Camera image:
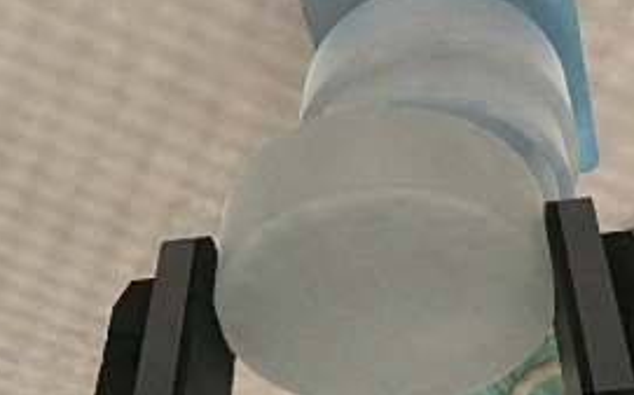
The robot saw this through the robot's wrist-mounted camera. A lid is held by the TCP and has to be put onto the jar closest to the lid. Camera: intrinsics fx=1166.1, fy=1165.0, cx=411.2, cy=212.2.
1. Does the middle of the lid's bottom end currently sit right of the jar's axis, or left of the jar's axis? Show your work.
Leading end at [384, 224], jar at [437, 217]
Gap along the axis ≈ 6.9 mm
Pushed straight on, it lands at [385, 201]
Its miss has a component of 52.6 px left
Scale that way ≈ 6.12 px/mm
Offset = 52.6 / 6.12 = 8.6 mm
So: Left
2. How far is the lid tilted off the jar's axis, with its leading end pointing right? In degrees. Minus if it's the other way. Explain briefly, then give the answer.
Leading end at [384, 224]
10 mm back along its center line: [385, 272]
If it were straight, that would be at [382, 261]
The difference has a component of 2.7 px right
At about 6.62 px/mm, that's 2.7 / 6.62 = 0.4 mm
Its rear end leans asin(0.4 / 10) = 2° that way, so its leading end points left
So: -2
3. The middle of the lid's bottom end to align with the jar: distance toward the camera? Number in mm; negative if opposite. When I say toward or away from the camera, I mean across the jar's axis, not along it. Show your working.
Leading end at [384, 224], jar at [437, 217]
Gap along the axis ≈ 6.9 mm
Pushed straight on, it lands at [385, 201]
Its miss has a component of 15.8 px toward the camera
Scale that way ≈ 5.15 px/mm
Offset = 15.8 / 5.15 = 3.1 mm
So: -3.1
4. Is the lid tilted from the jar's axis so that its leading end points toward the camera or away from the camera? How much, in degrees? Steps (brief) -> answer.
If it were straight, the lid would be seen about 33° from end-on
It's seen about 46° from end-on
Its rear end leans 46 - 33 = 13° away from the camera, so its leading end points toward the camera
So: Toward, 13 degrees
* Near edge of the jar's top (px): [441, 93]
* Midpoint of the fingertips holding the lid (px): [384, 279]
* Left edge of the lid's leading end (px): [223, 227]
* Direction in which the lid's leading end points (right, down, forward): [-0.03, -0.72, 0.70]
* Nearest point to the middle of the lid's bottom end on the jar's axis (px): [438, 241]
